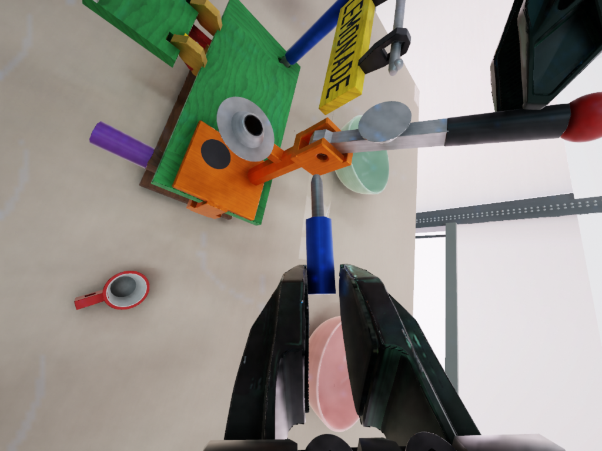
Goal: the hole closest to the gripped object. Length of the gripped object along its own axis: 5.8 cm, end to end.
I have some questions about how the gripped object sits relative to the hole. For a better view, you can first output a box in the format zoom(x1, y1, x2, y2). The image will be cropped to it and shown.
zoom(260, 110, 410, 260)
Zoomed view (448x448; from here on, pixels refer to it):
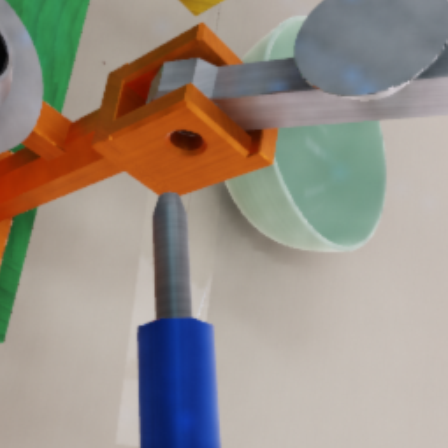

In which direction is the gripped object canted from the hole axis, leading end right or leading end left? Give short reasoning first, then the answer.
Leading end at (169, 196)
30 mm back along its center line: (175, 363)
If it were straight, that would be at (135, 360)
The difference has a component of 40.0 px right
At about 6.3 px/mm, that's 40.0 / 6.3 = 6.3 mm
Its rear end leans asin(6.3 / 30) = 12° that way, so its leading end points left
=> left

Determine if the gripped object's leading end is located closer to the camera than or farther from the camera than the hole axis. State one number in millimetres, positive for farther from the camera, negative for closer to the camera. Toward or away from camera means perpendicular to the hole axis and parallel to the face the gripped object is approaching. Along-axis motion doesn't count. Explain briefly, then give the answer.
Leading end at (169, 196), hole at (185, 142)
Gap along the axis ≈ 16.5 mm
Pushed straight in, it lands at (185, 115)
Its miss has a component of 26.6 px closer to the camera
Scale that way ≈ 3.24 px/mm
Offset = 26.6 / 3.24 = 8.2 mm
=> -8.2

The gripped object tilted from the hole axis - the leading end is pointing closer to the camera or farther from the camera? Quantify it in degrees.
1° farther

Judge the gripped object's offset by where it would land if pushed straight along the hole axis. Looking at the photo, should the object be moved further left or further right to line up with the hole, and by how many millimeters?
Further right, 1.1 mm

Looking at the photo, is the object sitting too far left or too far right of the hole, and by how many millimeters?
Too far left, 1.1 mm
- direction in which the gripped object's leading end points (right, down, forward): [-0.02, -0.95, 0.31]
